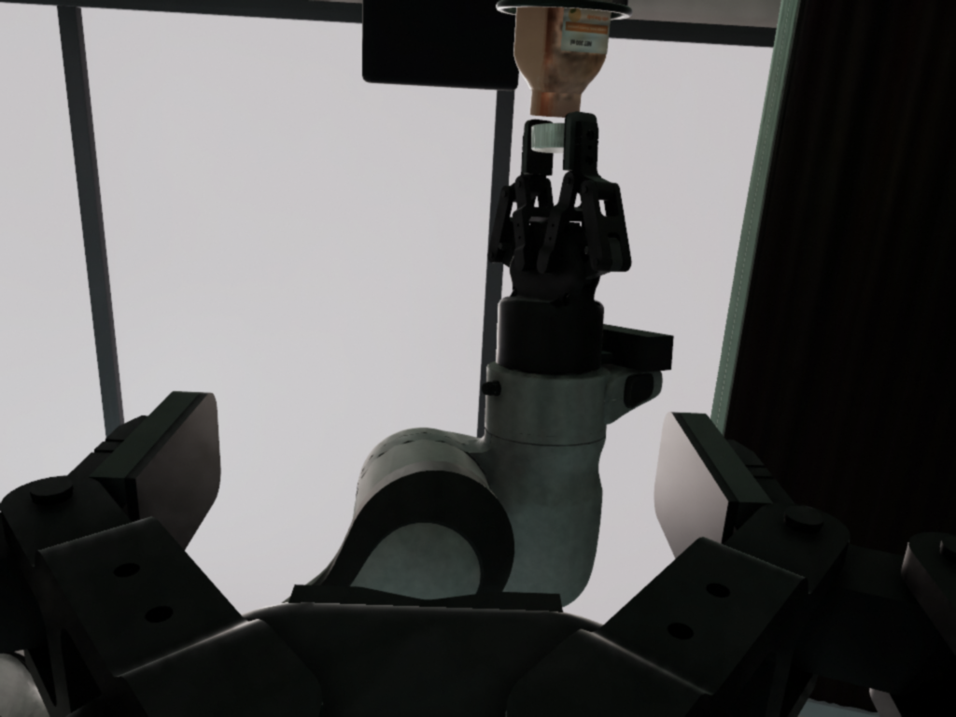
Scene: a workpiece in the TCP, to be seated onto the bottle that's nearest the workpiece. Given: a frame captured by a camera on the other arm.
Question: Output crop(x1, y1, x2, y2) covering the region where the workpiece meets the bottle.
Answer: crop(500, 60, 620, 180)
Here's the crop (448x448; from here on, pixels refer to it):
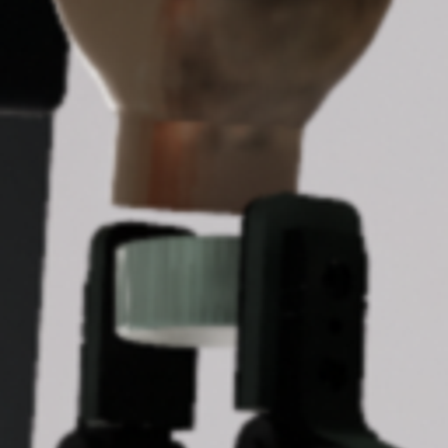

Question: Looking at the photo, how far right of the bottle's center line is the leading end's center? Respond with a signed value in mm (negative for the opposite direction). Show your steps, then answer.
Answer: Leading end at [229, 250], bottle at [201, 210]
Gap along the axis ≈ 6.5 mm
Pushed straight on, it lands at [232, 213]
Its miss has a component of 30.6 px right
Scale that way ≈ 5.45 px/mm
Offset = 30.6 / 5.45 = 5.6 mm
So: 5.6

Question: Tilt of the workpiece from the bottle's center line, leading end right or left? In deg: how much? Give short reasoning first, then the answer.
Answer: Leading end at [229, 250]
10 mm back along its center line: [226, 305]
If it were straight, that would be at [224, 306]
The difference has a component of 2.5 px right
At about 5.45 px/mm, that's 2.5 / 5.45 = 0.5 mm
Its back end leans asin(0.5 / 10) = 3° that way, so its leading end points left
So: left, 3°

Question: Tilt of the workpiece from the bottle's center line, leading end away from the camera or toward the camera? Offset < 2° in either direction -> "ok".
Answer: away

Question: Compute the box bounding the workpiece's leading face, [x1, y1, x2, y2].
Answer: [117, 234, 341, 264]

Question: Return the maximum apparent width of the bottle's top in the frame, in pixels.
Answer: 188 px

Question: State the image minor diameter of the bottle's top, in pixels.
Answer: 6 px

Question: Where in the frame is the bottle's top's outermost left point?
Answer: [107, 204]

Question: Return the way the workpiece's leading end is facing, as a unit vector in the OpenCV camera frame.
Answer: [0.02, -0.99, -0.16]
